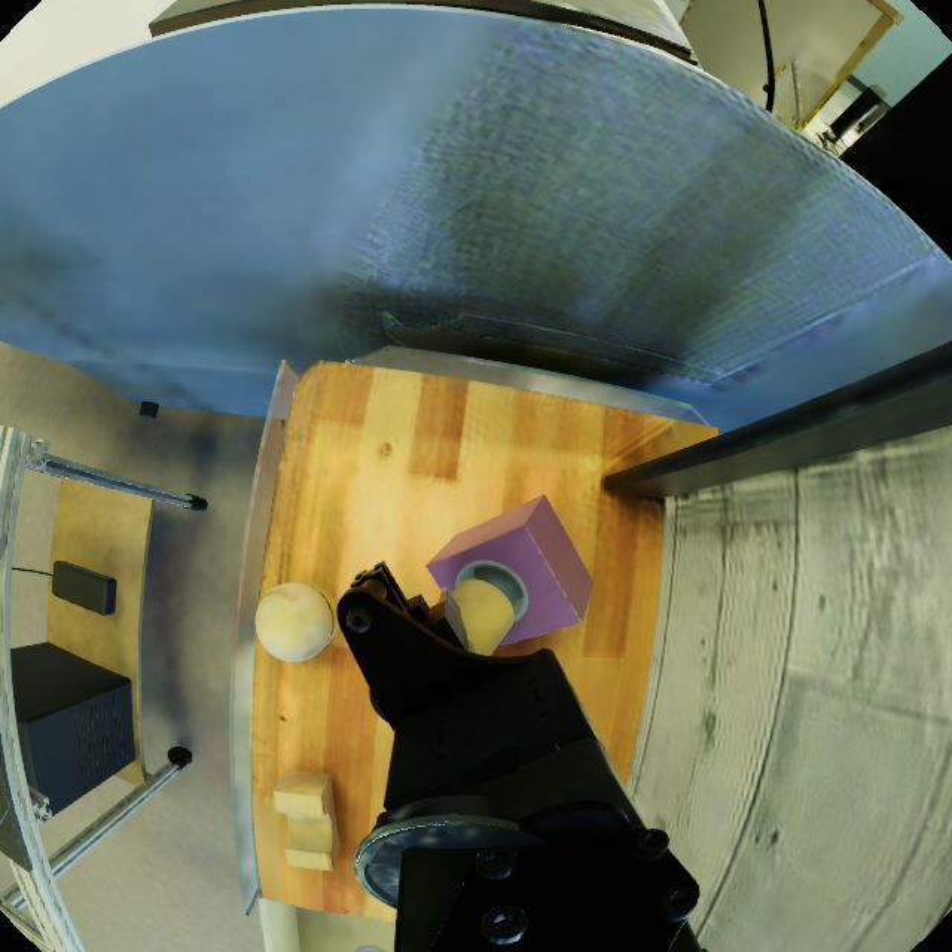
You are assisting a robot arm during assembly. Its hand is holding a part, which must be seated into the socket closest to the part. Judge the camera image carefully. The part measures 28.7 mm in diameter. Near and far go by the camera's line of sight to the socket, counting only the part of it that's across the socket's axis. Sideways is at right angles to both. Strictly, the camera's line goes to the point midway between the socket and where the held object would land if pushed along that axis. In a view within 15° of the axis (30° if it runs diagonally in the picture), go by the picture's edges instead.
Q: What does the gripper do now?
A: Tilt the part's tail end 5° right and 8° towards the camera, pivoting on its leading end. Shift the part 2.3 mm towards the camera. Then guide it straight in.
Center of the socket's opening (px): [491, 593]
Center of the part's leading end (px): [483, 606]
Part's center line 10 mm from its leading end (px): [472, 621]
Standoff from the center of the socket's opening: 7.1 mm
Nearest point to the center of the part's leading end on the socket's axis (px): [485, 602]
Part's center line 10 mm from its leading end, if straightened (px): [475, 620]
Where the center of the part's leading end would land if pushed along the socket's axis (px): [489, 597]
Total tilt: 10°
